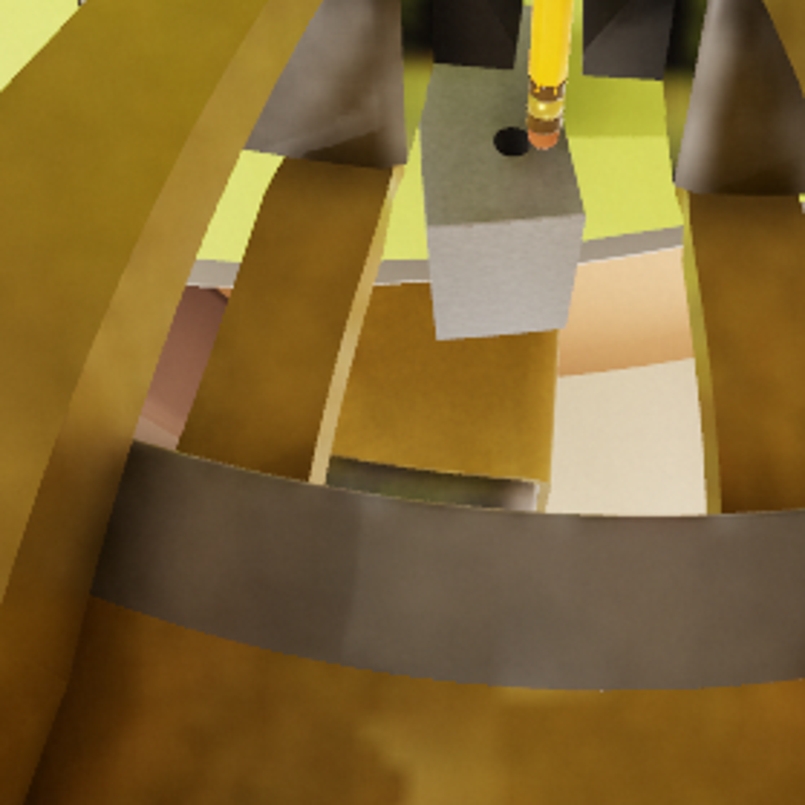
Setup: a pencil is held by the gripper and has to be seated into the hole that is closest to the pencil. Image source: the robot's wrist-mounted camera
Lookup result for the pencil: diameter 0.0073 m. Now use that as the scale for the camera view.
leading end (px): (542, 142)
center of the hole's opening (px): (512, 141)
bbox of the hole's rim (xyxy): [493, 126, 532, 156]
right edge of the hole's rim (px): (532, 143)
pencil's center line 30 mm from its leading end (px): (551, 25)
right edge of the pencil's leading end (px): (557, 143)
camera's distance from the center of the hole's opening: 17.2 cm
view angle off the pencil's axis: 47°
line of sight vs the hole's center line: 40°
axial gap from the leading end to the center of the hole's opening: 3 mm
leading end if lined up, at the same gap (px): (513, 132)
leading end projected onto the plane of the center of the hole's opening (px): (541, 151)
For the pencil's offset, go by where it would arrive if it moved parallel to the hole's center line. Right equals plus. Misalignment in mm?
6 mm
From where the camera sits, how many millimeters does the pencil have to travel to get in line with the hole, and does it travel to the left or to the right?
6 mm, to the left
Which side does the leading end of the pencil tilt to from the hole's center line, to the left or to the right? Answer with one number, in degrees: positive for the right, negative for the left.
1
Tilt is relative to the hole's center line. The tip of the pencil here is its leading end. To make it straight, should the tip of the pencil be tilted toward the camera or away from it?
The tip should be tilted 7° away from the camera.
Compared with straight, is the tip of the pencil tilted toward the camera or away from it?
The tip is tilted 7° toward the camera.
